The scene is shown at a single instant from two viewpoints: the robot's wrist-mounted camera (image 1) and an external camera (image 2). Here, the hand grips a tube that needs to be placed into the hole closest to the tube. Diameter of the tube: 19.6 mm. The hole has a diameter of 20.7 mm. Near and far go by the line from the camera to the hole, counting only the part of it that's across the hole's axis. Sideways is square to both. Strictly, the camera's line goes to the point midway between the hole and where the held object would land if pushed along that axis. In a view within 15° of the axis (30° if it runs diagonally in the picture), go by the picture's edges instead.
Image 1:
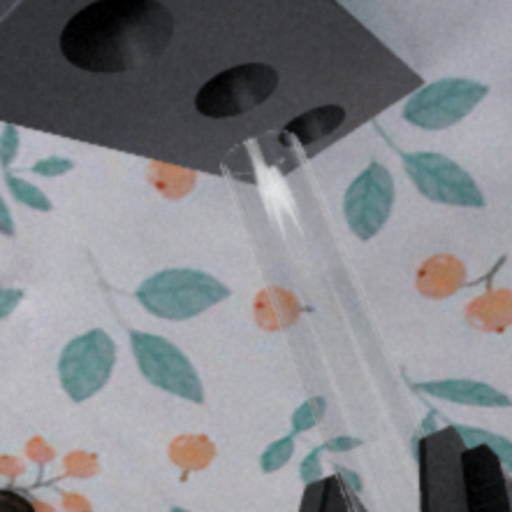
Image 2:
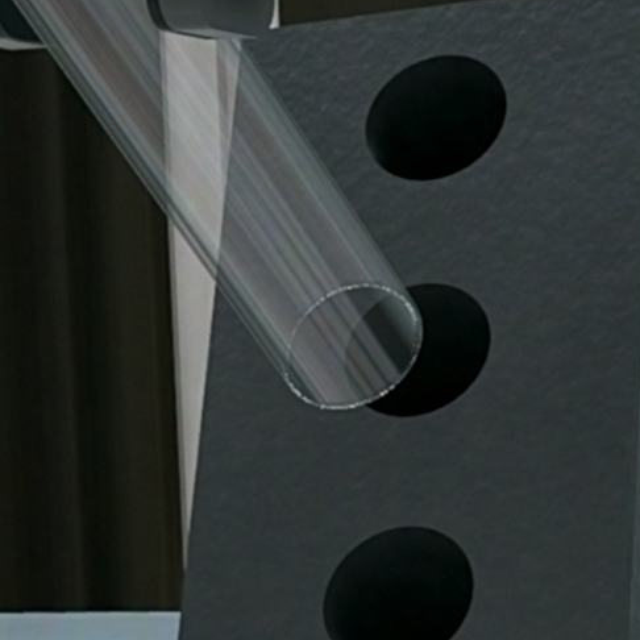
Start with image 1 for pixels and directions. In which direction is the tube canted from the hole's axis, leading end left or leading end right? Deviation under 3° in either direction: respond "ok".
ok
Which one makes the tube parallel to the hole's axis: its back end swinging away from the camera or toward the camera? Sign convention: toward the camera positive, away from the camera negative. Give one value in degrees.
-0.3
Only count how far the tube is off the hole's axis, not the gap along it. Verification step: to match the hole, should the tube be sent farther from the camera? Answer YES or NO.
NO
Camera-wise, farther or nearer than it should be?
Farther
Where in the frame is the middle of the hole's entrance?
[237, 91]
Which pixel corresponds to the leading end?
[259, 153]
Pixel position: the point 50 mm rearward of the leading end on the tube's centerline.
[339, 352]
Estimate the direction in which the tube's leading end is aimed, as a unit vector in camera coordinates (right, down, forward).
[-0.37, -0.87, 0.33]
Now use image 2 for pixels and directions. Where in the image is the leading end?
[352, 345]
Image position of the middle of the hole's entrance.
[417, 349]
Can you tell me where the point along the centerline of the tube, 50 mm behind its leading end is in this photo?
[211, 138]
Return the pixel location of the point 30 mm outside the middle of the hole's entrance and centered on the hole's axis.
[342, 234]
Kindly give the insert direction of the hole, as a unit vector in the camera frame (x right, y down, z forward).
[0.28, 0.53, 0.80]
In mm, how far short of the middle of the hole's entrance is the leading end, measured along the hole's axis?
13.2 mm
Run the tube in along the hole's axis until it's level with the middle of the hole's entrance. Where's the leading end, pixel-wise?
[385, 394]
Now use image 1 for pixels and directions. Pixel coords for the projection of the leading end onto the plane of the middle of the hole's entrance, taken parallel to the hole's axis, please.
[240, 108]
